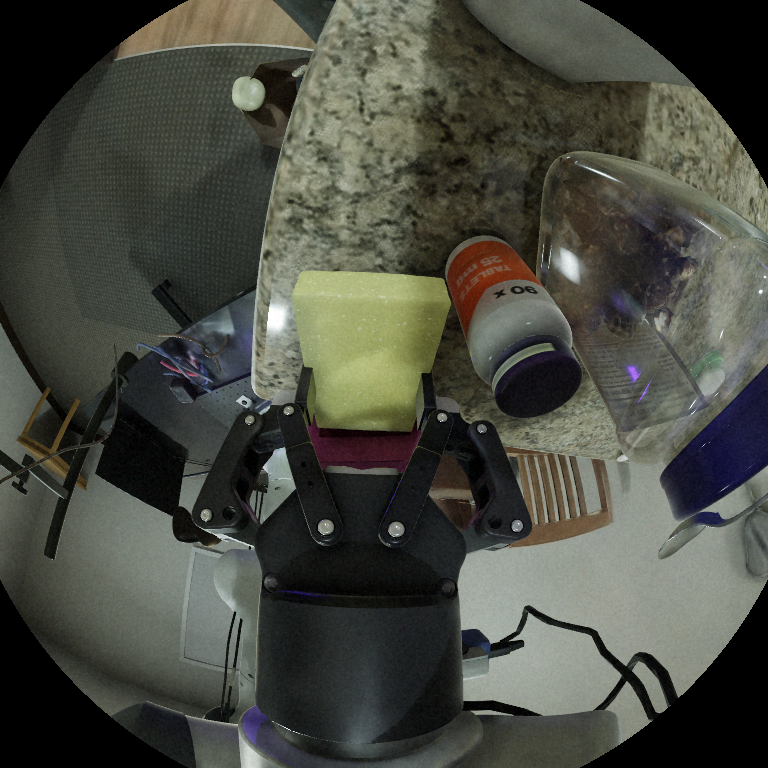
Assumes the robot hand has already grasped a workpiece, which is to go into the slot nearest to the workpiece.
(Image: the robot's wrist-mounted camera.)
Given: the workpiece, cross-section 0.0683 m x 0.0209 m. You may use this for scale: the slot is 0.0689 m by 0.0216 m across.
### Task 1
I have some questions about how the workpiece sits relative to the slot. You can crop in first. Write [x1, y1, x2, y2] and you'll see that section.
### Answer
[240, 210, 510, 480]
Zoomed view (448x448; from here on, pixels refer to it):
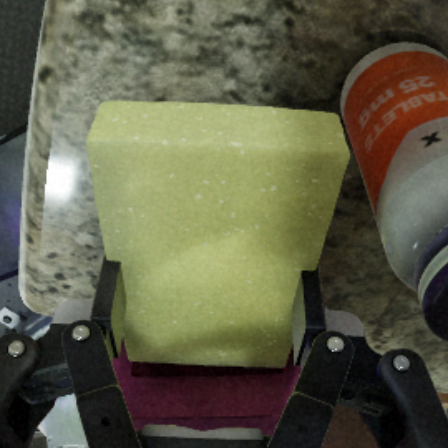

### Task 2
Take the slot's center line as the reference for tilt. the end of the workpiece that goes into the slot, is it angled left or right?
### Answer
left

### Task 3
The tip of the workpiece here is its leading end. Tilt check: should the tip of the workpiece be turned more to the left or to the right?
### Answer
right

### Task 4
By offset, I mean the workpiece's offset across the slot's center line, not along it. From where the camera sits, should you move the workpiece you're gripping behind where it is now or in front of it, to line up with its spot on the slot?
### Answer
In front

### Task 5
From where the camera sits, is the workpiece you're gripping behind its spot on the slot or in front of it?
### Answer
Behind

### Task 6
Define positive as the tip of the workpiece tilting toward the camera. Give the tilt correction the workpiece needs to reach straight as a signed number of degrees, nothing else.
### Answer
5

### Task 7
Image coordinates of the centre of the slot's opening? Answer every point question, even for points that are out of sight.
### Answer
(208, 355)

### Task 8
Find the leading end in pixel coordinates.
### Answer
(207, 346)

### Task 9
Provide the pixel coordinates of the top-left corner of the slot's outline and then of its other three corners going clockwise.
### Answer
(135, 337), (284, 332), (287, 373), (130, 377)

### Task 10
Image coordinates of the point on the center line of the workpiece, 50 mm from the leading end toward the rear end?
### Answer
(210, 274)

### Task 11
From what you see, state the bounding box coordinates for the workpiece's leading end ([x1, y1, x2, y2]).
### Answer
[127, 323, 285, 369]

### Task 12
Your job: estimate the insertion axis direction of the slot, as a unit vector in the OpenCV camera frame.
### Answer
[0.05, 0.65, 0.76]

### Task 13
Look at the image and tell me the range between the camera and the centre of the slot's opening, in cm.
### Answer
21.9 cm

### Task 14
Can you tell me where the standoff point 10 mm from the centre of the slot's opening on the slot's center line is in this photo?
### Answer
(206, 342)

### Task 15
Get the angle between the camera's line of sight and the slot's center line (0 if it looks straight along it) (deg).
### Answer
33 degrees

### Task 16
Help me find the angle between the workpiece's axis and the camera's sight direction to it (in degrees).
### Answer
31 degrees

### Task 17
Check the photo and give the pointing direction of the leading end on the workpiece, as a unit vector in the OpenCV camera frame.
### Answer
[-0.08, 0.61, 0.79]

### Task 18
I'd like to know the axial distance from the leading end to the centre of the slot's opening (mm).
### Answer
4.7 mm

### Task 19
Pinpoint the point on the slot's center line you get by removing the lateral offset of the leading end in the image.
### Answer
(207, 349)

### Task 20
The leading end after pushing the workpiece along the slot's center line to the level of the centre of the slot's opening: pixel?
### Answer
(208, 352)

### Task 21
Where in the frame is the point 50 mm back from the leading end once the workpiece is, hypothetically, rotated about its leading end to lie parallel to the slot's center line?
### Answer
(192, 268)

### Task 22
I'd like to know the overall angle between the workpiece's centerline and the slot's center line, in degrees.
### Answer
8 degrees
